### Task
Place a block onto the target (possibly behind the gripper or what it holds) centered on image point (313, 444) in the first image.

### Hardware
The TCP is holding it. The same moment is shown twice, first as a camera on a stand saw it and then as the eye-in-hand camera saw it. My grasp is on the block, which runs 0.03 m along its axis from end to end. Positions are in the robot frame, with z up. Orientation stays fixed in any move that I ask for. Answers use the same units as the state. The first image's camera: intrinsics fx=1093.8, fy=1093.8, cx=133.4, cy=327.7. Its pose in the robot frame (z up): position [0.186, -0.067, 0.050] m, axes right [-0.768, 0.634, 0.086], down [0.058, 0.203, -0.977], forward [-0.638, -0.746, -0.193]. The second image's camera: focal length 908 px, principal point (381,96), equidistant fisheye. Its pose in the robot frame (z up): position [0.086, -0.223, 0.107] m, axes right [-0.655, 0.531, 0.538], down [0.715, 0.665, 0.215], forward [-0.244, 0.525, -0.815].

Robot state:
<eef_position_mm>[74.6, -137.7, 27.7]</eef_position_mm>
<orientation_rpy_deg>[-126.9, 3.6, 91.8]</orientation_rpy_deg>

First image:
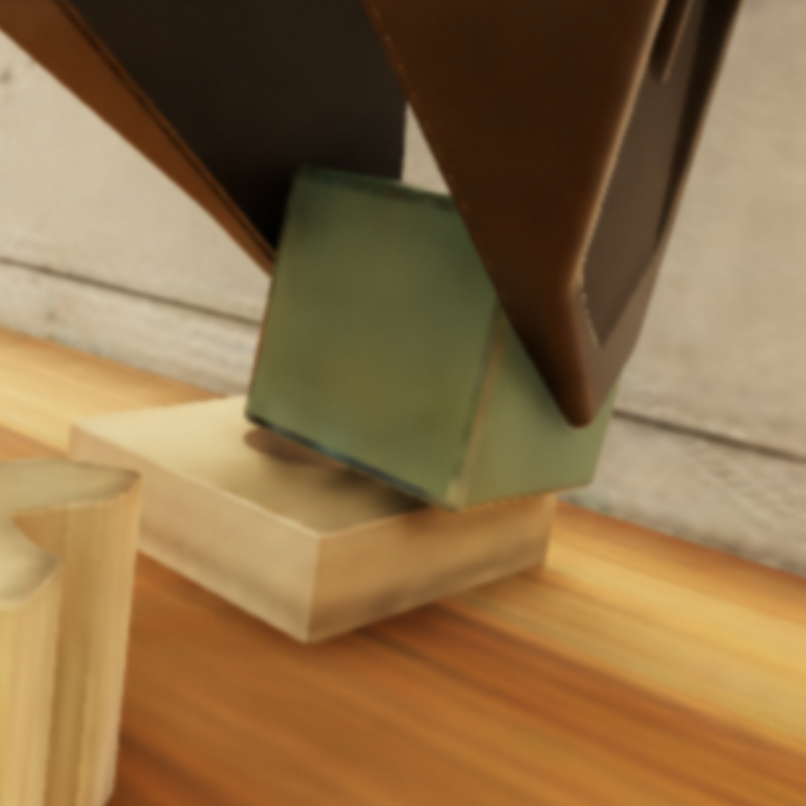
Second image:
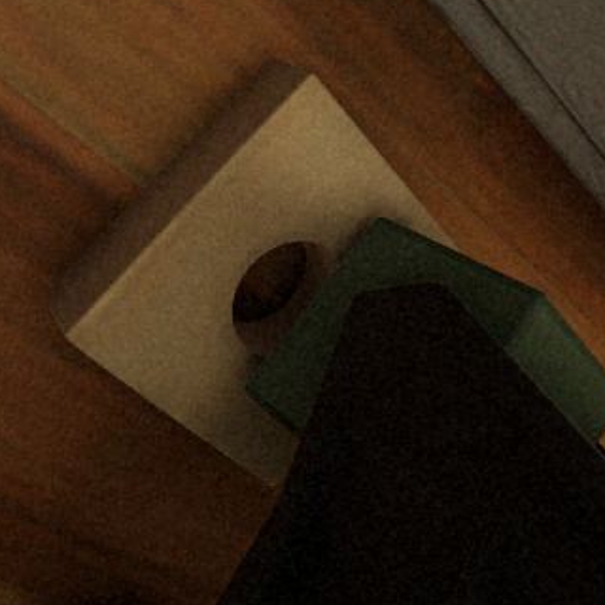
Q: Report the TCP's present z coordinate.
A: 27.7

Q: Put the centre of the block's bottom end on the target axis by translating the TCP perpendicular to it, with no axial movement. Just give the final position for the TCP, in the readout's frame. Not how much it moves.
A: [76.4, -151.1, 27.7]

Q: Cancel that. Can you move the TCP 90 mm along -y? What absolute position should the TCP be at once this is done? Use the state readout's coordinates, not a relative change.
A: [74.6, -227.7, 27.7]
